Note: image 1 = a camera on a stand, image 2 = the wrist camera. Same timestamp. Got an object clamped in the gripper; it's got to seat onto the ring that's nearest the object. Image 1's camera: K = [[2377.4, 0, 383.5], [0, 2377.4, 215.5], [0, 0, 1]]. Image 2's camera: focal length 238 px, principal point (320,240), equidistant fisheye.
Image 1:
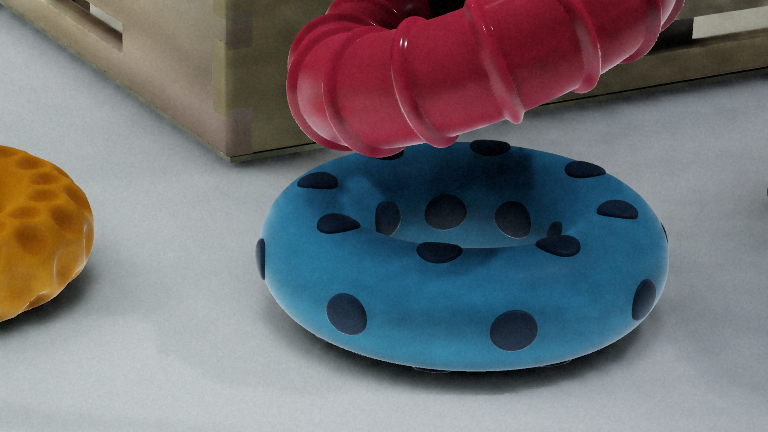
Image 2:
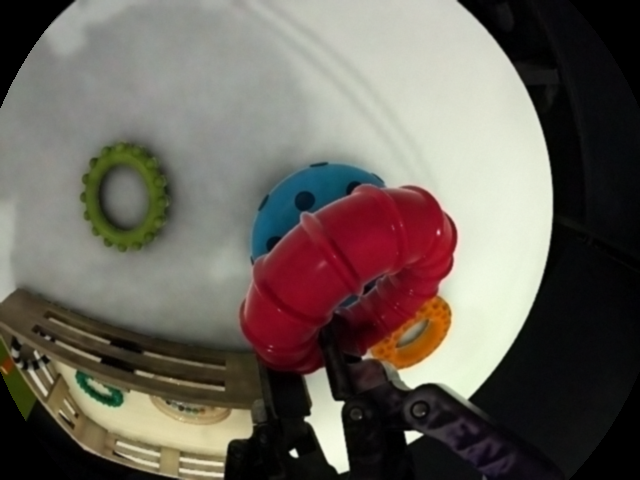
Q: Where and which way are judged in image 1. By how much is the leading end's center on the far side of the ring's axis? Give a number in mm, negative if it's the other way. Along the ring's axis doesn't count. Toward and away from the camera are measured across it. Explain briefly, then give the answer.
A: Image 1: leading end at (505,84), ring at (467,191)
Image 2: leading end at (342,270), ring at (339,253)
Let g be the gap along the axis, d the offset away from image 1's camera, and s the offset to the right in image 1
s ≈ 8.0 mm
In image 1 it looks 25.2 mm out along the axis: 0.94 g + 0.35 d = 25.2
In image 2 it looks -3.9 mm across the axis (right is positive): -1.0 d - 0.06 s = -3.9
Solving: g = 25.5 mm, d = 3.4 mm
=> 3.4
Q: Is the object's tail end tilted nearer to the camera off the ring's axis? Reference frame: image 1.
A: no
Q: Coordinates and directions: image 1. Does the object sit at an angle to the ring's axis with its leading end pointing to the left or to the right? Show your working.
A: Leading end at (505,84)
20 mm back along its center line: (475,6)
If it were straight, that would be at (509,1)
The difference has a component of 34.3 px to the left
At about 4.36 px/mm, that's 34.3 / 4.36 = 7.9 mm
Its tail end leans asin(7.9 / 20) = 23° that way, so its leading end points to the right
=> right
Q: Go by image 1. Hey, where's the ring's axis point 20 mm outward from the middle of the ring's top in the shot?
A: (470,111)
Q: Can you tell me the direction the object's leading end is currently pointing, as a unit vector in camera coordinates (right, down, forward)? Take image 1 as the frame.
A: [0.37, 0.89, 0.28]
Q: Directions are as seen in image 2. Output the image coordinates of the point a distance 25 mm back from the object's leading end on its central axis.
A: (373,314)
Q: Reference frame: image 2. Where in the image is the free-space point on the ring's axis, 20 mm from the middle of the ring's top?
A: (353,270)
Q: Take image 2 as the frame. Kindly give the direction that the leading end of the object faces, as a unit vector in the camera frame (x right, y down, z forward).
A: [-0.44, -0.61, 0.66]
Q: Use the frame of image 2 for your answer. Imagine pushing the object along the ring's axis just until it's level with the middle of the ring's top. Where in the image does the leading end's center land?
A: (326,248)
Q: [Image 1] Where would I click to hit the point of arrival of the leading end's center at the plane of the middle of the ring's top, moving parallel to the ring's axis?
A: (501,188)
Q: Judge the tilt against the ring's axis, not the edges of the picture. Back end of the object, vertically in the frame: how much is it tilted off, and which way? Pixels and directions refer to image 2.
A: 19°, down
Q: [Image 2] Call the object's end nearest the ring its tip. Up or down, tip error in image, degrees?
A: Up 19°
